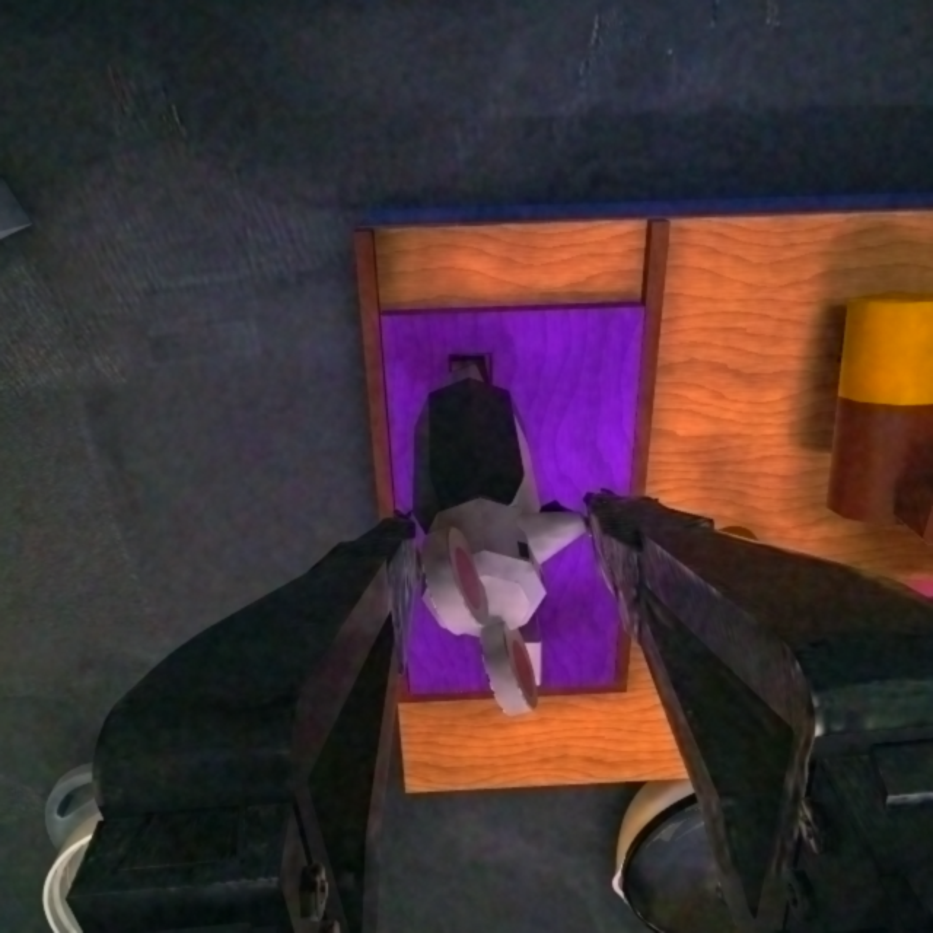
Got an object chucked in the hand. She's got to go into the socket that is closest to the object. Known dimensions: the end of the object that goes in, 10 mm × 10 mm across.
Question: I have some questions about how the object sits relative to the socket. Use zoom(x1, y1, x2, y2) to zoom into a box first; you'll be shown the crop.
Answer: zoom(400, 320, 550, 470)
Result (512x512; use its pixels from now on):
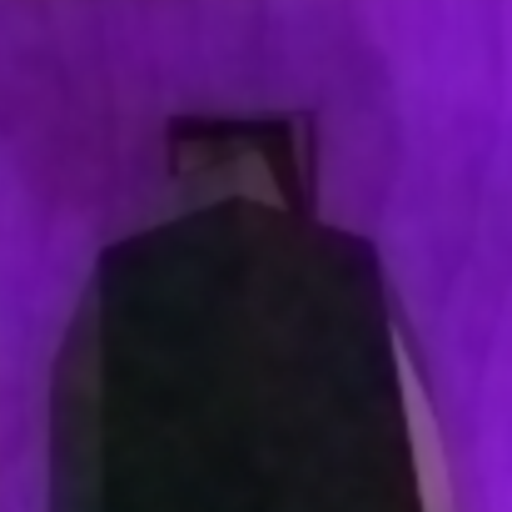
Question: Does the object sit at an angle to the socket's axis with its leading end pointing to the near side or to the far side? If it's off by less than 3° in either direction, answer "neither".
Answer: near side
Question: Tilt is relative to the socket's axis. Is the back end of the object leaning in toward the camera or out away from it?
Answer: away
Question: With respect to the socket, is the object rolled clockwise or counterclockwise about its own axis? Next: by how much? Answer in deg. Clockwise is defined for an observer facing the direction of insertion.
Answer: 22° counterclockwise
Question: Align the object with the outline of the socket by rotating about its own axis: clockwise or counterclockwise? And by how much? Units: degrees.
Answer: 22° clockwise
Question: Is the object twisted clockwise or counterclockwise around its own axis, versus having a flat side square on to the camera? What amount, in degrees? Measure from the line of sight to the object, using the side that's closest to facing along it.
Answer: 19° counterclockwise
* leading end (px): (224, 196)
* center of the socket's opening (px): (244, 187)
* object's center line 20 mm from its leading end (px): (235, 328)
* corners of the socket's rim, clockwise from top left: (171, 121), (313, 116), (314, 251), (176, 256)
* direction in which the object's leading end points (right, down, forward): [-0.04, -0.60, 0.80]
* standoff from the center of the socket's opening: 2 mm
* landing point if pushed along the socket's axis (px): (223, 190)
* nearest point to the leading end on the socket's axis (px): (244, 193)
